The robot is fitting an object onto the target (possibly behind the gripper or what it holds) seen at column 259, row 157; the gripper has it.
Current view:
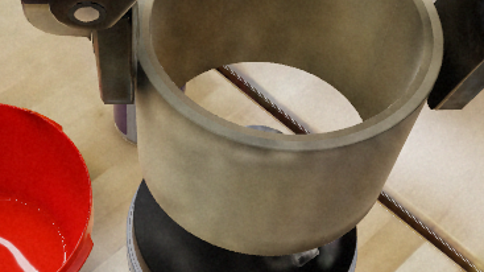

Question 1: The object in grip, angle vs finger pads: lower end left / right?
right

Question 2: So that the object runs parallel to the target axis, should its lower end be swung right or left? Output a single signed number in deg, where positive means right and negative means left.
-2

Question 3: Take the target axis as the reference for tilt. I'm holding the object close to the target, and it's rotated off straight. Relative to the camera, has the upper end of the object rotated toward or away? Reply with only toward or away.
toward

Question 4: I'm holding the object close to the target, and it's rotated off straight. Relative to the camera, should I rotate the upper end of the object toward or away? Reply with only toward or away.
away

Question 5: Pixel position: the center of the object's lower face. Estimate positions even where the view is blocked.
(261, 145)

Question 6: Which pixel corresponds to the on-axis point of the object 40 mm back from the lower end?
(280, 40)

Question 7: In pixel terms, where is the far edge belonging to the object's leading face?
(283, 53)

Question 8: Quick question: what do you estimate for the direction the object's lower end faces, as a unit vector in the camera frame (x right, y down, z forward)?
[0.02, 0.51, 0.86]

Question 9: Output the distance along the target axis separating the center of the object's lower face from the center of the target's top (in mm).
4.8 mm

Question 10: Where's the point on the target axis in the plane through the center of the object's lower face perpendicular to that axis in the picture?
(262, 147)
